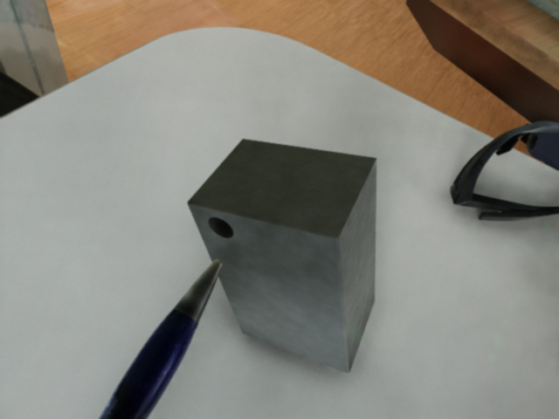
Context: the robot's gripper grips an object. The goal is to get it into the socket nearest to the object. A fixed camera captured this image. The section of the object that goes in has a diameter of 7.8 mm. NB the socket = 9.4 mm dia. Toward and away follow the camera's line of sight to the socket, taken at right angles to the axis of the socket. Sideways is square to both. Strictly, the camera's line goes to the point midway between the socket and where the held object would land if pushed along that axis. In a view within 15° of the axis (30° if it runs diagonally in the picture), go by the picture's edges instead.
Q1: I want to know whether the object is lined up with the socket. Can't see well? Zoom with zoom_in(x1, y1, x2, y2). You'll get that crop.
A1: zoom_in(130, 200, 300, 370)
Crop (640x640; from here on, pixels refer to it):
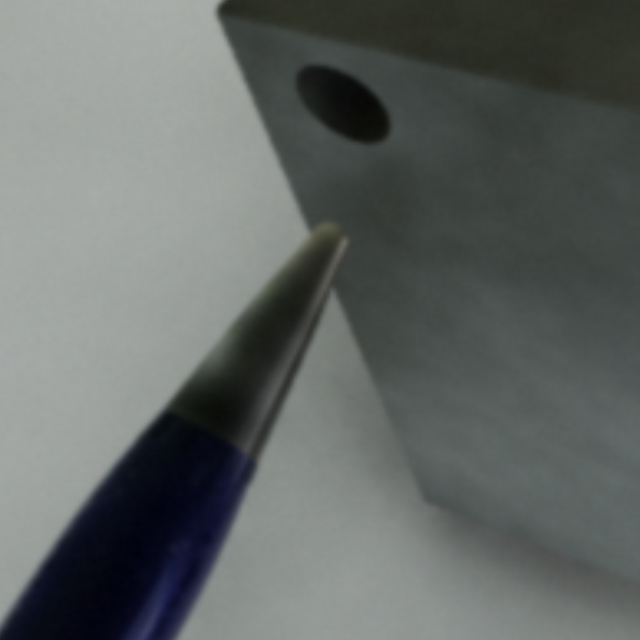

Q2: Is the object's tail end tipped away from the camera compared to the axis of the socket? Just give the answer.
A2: yes

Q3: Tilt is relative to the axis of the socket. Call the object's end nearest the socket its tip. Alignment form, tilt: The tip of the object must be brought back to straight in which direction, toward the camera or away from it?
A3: The tip must be brought back 13° away from the camera.

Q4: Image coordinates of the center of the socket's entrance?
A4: [342, 104]

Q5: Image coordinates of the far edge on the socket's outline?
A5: [327, 127]

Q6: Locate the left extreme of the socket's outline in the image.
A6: [297, 73]

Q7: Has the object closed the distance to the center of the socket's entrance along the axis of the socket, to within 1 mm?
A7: no

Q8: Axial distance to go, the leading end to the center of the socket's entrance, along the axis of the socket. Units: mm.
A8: 10 mm

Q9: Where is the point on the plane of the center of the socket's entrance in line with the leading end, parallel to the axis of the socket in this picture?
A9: [400, 139]
